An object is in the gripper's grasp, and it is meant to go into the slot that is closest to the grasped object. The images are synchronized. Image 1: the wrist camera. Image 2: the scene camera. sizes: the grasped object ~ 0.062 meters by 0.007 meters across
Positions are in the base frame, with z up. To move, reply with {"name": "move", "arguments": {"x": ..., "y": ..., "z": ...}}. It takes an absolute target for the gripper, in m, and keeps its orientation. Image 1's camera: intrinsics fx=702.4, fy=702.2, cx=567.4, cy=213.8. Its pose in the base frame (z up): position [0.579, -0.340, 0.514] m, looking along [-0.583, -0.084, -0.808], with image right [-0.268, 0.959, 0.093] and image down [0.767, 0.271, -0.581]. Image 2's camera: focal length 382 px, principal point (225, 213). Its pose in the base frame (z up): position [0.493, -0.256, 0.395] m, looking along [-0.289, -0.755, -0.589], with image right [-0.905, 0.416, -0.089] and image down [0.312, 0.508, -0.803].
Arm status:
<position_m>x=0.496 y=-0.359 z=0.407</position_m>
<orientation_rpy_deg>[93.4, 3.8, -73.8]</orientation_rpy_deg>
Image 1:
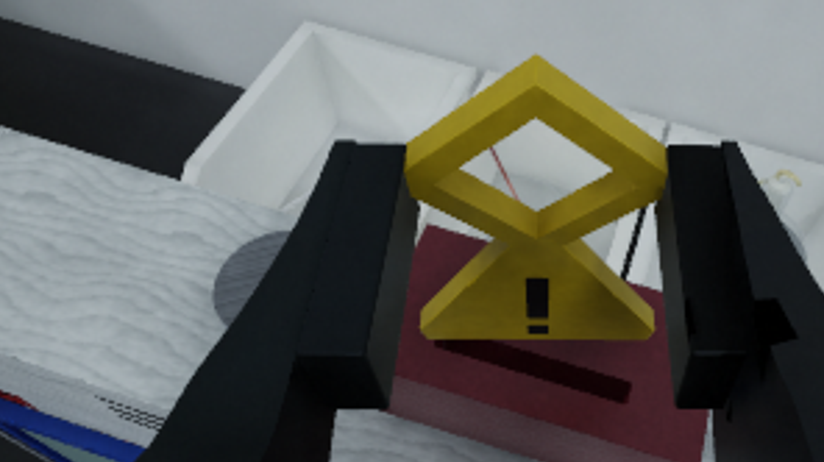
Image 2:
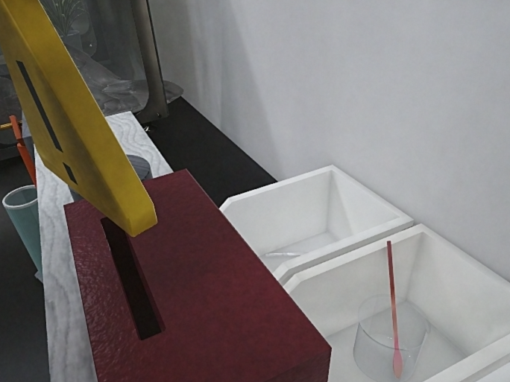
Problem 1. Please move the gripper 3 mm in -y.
{"name": "move", "arguments": {"x": 0.496, "y": -0.362, "z": 0.407}}

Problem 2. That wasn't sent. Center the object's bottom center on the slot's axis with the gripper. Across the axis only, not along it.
{"name": "move", "arguments": {"x": 0.493, "y": -0.360, "z": 0.407}}

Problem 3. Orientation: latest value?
[93.4, 3.8, -73.8]
